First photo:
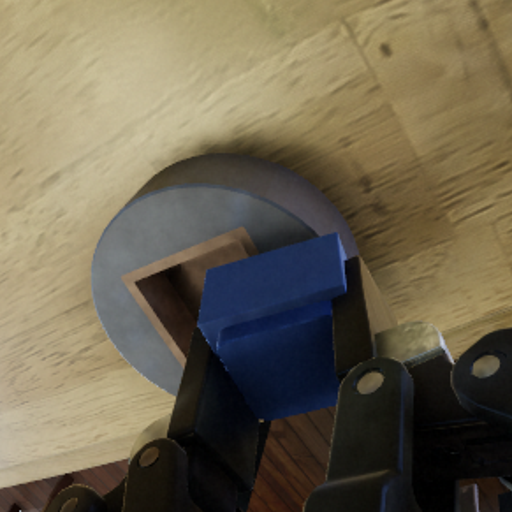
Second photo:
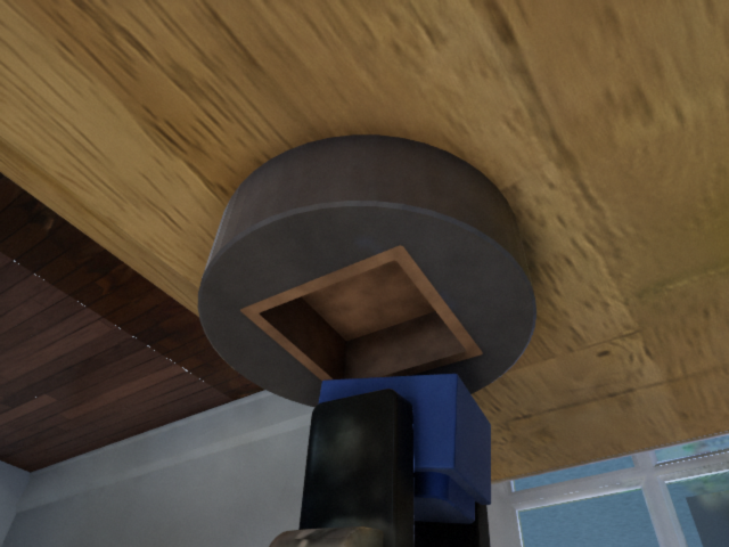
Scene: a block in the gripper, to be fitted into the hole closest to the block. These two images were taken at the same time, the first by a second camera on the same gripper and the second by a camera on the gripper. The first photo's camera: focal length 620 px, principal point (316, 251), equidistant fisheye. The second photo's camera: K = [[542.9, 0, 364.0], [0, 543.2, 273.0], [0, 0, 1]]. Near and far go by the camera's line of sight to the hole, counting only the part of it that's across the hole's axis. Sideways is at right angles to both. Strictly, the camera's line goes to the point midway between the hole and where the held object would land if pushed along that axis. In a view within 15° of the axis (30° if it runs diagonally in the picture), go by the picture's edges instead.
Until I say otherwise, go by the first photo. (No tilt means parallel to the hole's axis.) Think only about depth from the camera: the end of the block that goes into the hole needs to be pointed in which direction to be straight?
Away from the camera

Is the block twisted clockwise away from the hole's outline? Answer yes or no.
Yes

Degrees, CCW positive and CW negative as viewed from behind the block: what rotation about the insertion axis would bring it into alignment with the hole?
9°

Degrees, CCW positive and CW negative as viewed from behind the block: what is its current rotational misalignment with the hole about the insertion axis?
-9°

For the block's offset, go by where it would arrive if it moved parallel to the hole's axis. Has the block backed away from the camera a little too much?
No

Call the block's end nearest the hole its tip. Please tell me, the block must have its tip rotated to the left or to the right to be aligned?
To the right.

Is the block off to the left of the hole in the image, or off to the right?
It's off to the right.

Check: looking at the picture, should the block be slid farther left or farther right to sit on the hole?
Farther left
